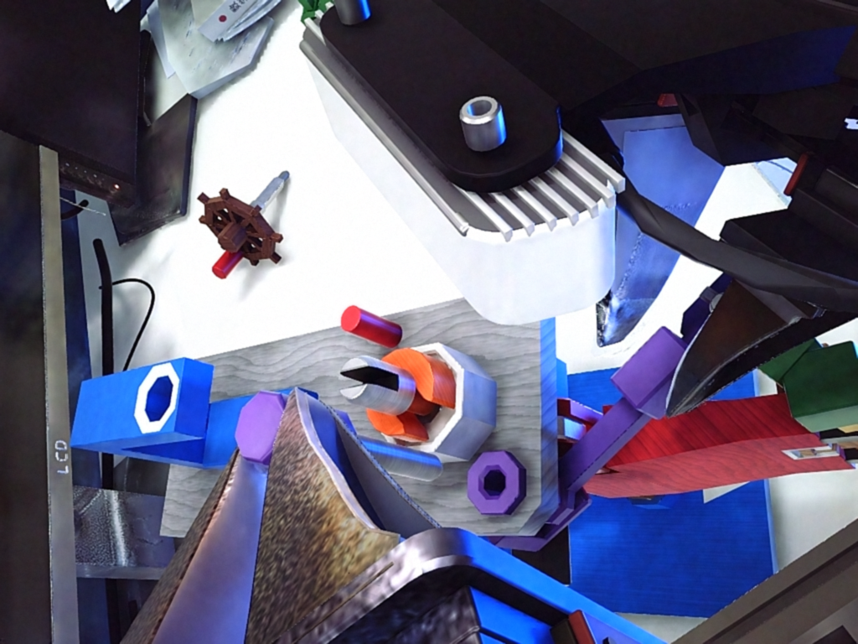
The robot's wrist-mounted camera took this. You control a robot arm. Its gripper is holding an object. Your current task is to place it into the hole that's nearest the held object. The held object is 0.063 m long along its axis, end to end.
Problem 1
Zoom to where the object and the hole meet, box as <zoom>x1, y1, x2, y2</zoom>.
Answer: <zoom>330, 370, 530, 570</zoom>
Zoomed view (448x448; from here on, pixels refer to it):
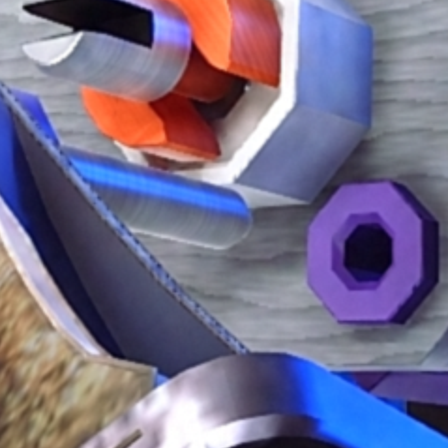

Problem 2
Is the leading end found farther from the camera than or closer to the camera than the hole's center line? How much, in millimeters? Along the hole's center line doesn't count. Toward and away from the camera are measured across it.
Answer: 2.3 mm closer

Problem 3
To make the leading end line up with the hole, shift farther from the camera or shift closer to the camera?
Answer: Farther

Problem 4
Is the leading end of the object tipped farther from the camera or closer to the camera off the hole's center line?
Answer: Farther
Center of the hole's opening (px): [363, 251]
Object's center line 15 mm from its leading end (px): [163, 203]
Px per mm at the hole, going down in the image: 7.8
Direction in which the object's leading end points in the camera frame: [0.56, 0.29, 0.78]

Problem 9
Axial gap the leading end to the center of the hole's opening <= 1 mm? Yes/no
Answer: No
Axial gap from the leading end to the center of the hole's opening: 29.8 mm
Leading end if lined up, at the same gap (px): [223, 219]
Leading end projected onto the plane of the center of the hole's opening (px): [377, 254]
